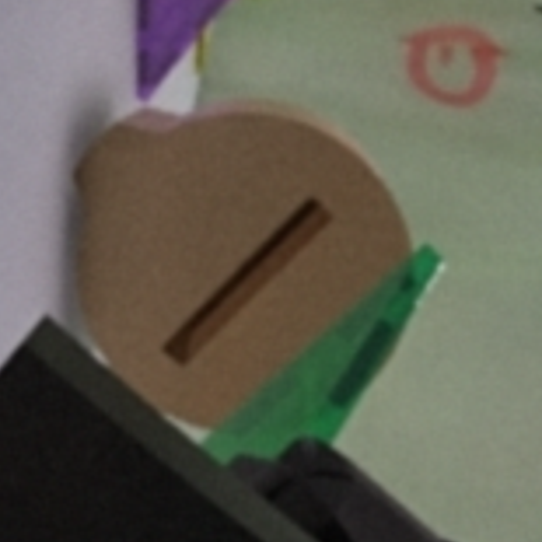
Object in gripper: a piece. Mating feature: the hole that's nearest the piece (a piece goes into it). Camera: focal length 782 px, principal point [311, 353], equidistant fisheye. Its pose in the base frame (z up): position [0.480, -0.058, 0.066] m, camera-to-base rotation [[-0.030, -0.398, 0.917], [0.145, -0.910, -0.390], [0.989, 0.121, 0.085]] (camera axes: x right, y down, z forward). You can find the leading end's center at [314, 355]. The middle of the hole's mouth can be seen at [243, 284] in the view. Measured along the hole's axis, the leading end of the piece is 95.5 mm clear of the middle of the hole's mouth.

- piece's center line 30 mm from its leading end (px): [313, 424]
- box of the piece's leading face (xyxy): [201, 242, 441, 454]
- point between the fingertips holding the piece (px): [241, 485]
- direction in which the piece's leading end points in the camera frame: [0.01, -0.43, 0.90]
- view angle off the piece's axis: 26°
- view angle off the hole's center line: 19°
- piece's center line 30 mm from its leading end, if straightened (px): [319, 419]
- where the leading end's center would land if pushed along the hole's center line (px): [304, 241]
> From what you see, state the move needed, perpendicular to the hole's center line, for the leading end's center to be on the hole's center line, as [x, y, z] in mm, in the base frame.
[0.0, -17.9, -18.5]
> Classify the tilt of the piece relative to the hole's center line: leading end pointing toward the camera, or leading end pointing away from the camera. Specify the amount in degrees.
toward, 2°
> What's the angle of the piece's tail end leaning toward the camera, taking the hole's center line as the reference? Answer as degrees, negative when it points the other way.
-2
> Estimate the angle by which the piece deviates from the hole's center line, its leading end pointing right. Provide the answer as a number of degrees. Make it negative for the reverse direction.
2
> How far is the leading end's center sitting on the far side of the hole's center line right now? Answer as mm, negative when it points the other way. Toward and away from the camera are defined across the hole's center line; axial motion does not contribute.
-16.3
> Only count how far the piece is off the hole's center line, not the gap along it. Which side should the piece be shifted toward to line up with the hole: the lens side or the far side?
the far side
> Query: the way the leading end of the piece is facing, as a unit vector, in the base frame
[1.00, 0.04, 0.03]
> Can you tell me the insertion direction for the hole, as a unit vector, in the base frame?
[1.00, 0.00, 0.00]
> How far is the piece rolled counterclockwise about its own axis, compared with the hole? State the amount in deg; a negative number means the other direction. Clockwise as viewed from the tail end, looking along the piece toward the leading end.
-1
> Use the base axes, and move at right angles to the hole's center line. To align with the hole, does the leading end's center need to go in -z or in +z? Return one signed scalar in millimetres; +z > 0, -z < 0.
-18.5
